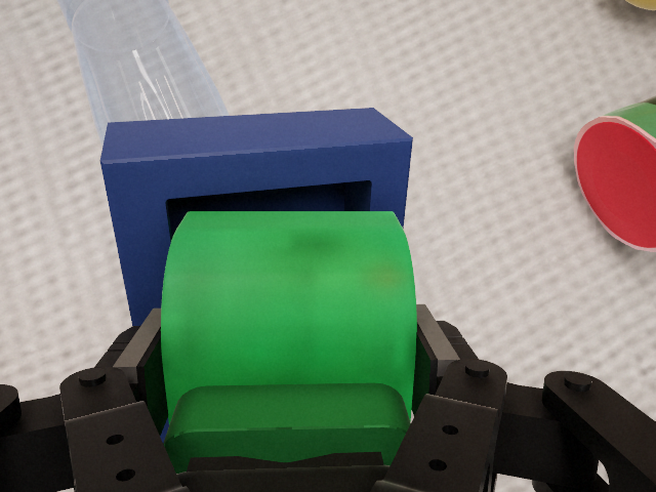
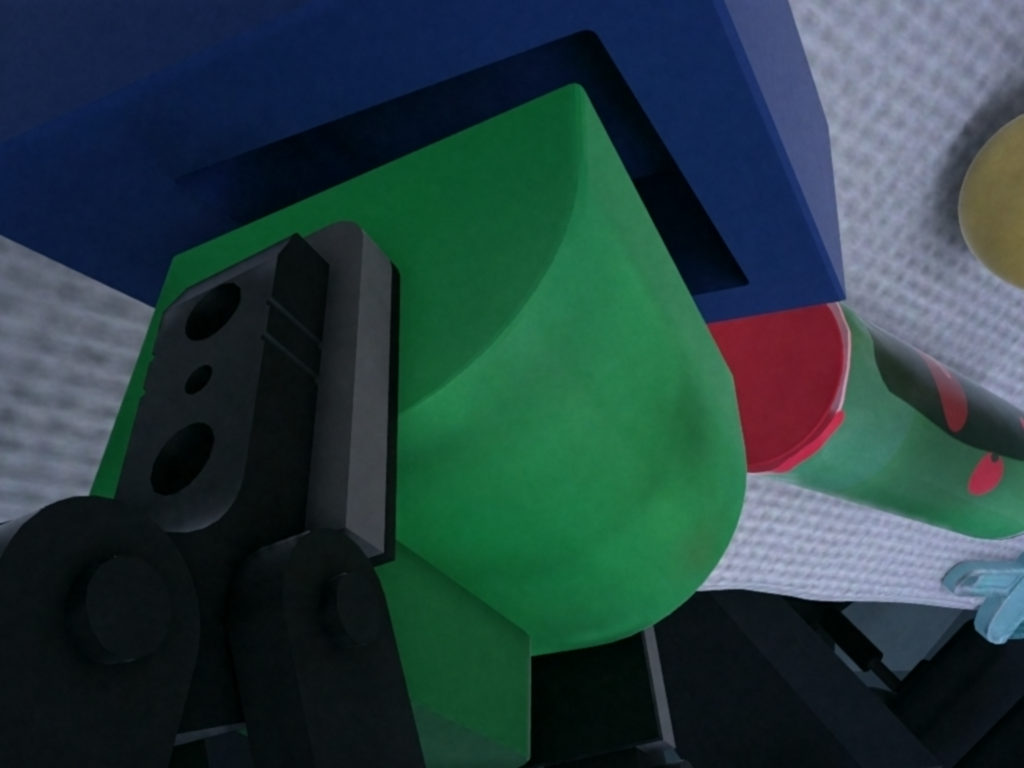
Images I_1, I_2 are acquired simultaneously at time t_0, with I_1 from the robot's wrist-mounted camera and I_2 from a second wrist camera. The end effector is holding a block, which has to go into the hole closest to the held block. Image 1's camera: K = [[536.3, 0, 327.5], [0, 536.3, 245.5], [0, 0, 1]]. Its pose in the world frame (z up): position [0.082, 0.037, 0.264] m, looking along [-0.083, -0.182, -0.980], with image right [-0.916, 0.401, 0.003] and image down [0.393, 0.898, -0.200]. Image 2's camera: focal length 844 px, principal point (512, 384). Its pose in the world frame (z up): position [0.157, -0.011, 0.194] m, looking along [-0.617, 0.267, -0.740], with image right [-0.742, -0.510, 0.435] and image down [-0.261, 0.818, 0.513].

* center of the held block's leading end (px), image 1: (292, 304)
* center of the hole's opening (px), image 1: (276, 277)
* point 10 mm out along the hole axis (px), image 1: (282, 293)
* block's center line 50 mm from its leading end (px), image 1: (290, 404)
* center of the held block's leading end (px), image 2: (474, 324)
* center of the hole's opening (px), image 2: (485, 236)
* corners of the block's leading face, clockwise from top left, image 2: (169, 258), (579, 79), (734, 379), (413, 465)
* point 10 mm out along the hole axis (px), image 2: (481, 296)
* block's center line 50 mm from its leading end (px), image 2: (454, 655)
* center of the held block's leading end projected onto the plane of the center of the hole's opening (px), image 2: (479, 247)
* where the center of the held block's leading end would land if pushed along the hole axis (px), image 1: (283, 282)
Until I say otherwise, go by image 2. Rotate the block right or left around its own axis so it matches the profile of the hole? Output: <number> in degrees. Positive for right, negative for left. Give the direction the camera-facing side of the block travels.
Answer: -1.0
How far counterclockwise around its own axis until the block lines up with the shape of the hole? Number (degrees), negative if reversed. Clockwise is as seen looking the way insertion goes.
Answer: +1.0
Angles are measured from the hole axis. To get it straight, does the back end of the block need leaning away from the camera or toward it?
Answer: Away from the camera
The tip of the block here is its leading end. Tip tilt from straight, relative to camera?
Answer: 16.1° away from the camera.
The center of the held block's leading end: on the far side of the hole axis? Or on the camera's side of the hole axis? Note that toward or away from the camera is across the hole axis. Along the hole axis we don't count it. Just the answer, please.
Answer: far side
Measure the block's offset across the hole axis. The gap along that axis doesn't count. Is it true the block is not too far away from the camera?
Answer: No
